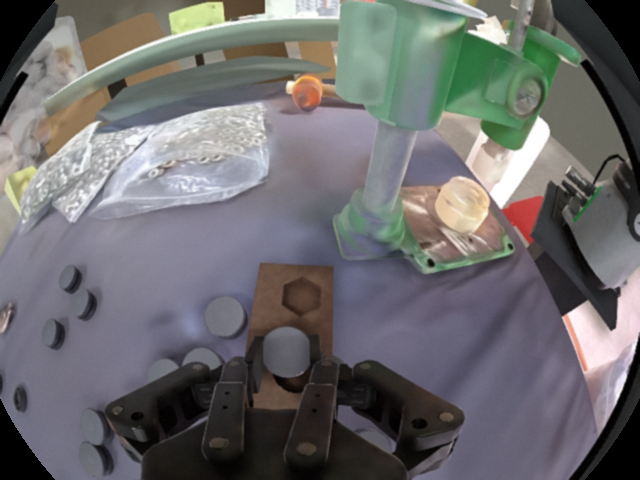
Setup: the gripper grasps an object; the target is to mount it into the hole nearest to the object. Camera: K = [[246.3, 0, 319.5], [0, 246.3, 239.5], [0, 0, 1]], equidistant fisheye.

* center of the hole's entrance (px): x=296, y=369
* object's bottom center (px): x=288, y=354
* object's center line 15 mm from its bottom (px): x=286, y=351
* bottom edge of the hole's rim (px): x=295, y=392
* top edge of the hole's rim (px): x=297, y=345
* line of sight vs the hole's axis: 8°
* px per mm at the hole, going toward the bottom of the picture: 1.4
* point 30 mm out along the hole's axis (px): x=293, y=363
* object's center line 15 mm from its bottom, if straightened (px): x=286, y=349
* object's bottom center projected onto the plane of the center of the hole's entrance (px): x=289, y=355
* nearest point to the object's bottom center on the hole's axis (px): x=295, y=368
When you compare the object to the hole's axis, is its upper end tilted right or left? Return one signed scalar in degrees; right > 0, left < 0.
0
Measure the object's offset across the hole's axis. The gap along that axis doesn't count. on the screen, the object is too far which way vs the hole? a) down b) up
b
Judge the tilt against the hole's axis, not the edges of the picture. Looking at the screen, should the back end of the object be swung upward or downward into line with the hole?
upward
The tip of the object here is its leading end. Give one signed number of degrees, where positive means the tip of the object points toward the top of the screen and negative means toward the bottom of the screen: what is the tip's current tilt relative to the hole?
4
